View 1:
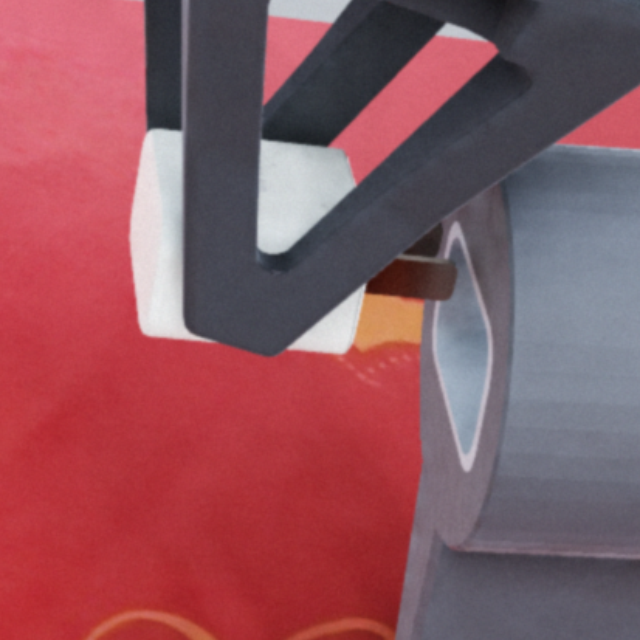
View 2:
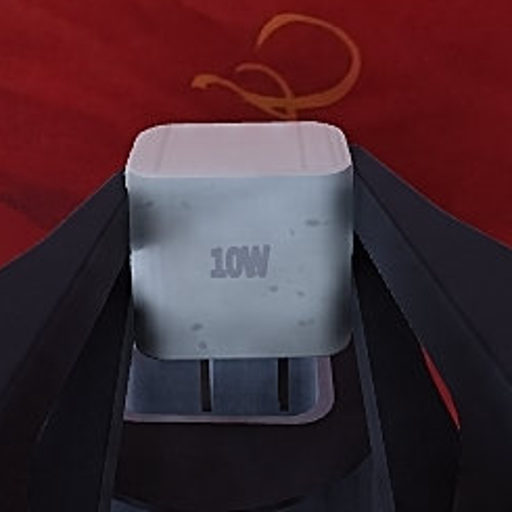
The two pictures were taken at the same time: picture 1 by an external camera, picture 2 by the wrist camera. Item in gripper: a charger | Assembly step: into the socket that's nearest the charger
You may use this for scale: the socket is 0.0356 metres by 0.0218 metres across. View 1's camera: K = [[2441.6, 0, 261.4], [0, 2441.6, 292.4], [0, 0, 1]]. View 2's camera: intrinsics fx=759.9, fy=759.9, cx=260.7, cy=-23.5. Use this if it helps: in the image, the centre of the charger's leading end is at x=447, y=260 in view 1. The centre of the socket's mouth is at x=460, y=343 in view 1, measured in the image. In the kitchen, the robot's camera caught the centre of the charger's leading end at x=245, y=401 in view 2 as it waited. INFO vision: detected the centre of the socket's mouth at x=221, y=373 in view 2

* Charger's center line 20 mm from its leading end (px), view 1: x=317, y=246
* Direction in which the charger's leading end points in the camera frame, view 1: [0.98, 0.10, 0.17]
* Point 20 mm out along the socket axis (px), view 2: x=220, y=272
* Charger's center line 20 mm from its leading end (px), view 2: x=243, y=294
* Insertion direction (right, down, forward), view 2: [0.00, 0.99, 0.14]
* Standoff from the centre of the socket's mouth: 3 mm
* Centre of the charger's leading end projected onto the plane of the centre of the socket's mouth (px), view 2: x=245, y=419
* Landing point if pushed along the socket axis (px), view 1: x=468, y=261

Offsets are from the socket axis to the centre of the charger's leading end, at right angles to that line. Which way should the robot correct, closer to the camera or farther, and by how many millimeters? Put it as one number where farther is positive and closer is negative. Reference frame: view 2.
+12 mm

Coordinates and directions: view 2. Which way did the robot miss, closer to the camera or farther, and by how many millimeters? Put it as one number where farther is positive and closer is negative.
-12 mm

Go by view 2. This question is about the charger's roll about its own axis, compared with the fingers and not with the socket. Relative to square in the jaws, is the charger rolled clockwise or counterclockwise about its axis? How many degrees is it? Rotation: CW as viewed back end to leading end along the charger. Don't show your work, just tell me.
1 degree clockwise

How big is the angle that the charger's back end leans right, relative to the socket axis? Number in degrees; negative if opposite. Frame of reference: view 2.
-1

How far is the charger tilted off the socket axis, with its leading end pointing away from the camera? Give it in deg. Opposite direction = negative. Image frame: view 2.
3

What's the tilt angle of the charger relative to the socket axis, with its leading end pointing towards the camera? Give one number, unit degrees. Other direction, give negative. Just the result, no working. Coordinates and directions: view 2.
-3

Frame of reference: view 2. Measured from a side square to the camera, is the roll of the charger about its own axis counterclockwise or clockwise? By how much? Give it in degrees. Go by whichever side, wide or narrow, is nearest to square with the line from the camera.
2 degrees clockwise

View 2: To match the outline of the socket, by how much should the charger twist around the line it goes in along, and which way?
Clockwise, 2°.

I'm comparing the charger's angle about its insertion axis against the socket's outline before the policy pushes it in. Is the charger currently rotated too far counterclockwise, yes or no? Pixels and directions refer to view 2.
Yes.
